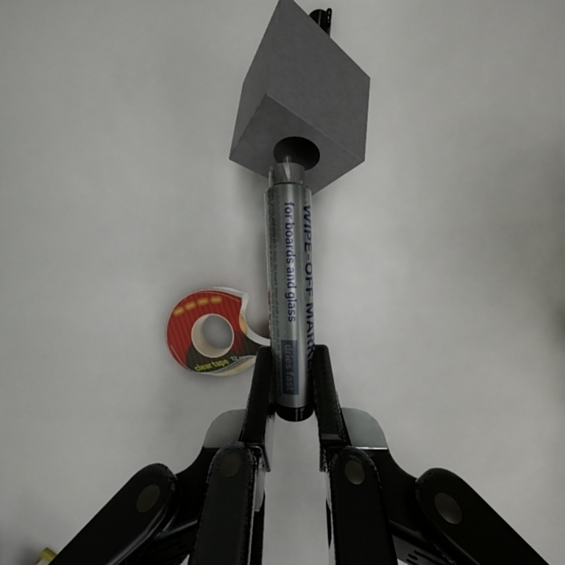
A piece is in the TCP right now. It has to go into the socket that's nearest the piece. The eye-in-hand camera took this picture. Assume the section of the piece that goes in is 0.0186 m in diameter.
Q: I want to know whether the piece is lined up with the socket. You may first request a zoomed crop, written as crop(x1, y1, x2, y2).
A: crop(180, 100, 430, 350)
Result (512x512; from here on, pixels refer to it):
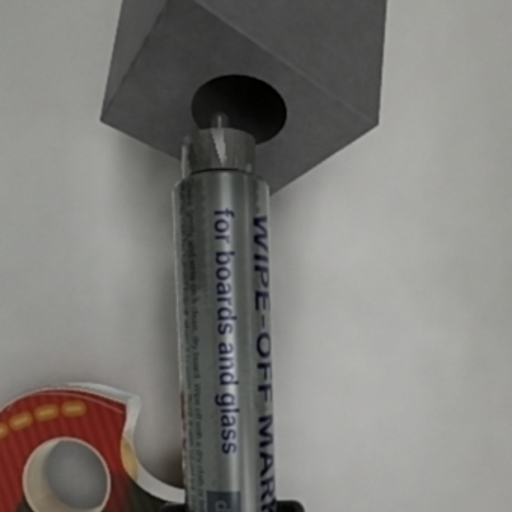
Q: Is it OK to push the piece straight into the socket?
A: Not yet. Swing the piece's rear end 9.7 degrees left and 13.3 degrees to the near side, pivoting on its leading end. Shift the piece 4.0 mm right and 3.2 mm to the far side. Then push it straight in.
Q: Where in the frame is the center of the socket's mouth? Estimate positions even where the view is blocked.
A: (238, 114)
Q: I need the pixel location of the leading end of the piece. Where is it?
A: (218, 113)
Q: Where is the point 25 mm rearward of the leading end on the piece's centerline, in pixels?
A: (222, 245)
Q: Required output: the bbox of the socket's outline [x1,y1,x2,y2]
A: [190, 74, 287, 146]
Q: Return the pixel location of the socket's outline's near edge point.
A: (244, 75)
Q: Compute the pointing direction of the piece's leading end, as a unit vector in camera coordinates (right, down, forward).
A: [-0.04, -1.00, -0.07]
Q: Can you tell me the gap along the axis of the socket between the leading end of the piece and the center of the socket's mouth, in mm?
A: 3.1
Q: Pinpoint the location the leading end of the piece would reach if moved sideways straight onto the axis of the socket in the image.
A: (236, 127)
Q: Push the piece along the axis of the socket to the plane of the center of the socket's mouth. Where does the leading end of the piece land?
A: (220, 99)
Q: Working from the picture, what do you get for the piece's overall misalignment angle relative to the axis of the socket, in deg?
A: 16.4
